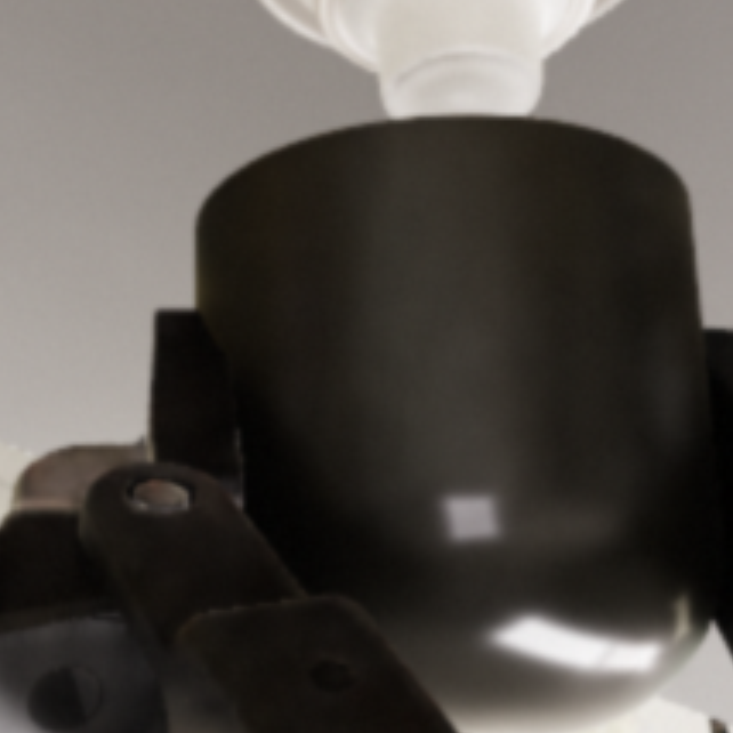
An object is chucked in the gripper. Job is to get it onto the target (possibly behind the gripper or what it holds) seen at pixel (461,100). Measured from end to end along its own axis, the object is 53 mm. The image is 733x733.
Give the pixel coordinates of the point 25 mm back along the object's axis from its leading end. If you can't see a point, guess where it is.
(448, 453)
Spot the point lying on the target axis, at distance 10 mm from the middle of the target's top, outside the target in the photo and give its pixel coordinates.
(467, 177)
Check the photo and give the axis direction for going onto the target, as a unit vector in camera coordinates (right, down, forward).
[0.02, -0.90, 0.45]
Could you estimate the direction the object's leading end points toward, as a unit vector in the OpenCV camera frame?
[0.01, -0.93, 0.37]
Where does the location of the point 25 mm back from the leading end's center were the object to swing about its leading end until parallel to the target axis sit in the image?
(450, 446)
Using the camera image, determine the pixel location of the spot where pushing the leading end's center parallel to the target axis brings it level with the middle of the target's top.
(430, 102)
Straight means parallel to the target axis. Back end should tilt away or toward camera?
toward
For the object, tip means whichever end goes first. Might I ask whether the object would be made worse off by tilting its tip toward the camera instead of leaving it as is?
Yes
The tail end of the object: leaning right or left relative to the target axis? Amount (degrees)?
1° left
